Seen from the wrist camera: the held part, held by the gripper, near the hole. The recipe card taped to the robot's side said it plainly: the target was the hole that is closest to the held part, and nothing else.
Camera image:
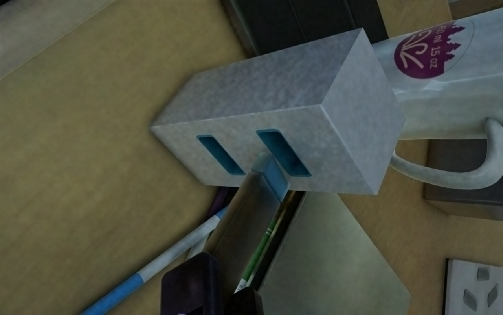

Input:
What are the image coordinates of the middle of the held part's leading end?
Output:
(276, 168)

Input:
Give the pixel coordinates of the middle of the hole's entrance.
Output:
(284, 154)

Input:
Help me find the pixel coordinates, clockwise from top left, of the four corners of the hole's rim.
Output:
(256, 132), (278, 130), (310, 174), (289, 174)

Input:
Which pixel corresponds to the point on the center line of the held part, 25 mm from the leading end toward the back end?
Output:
(250, 214)

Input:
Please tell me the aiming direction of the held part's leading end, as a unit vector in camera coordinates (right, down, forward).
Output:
[0.46, -0.76, 0.47]

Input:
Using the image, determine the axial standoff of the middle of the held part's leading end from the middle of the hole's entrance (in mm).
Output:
8.5

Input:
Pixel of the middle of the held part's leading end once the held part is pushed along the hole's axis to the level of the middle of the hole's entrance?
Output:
(284, 154)

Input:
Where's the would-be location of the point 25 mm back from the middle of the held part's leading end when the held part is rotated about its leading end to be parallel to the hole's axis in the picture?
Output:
(250, 214)

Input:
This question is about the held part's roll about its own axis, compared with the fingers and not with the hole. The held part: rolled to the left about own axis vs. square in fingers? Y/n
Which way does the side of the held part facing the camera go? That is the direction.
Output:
no

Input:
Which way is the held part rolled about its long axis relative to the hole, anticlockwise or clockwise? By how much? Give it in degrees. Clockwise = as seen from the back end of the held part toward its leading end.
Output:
11° clockwise

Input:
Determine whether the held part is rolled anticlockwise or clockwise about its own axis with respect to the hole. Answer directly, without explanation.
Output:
clockwise

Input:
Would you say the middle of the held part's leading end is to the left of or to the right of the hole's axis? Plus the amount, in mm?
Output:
0.1 mm right

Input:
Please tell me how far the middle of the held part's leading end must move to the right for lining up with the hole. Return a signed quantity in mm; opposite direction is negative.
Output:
-0.1

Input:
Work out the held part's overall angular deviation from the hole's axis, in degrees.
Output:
0
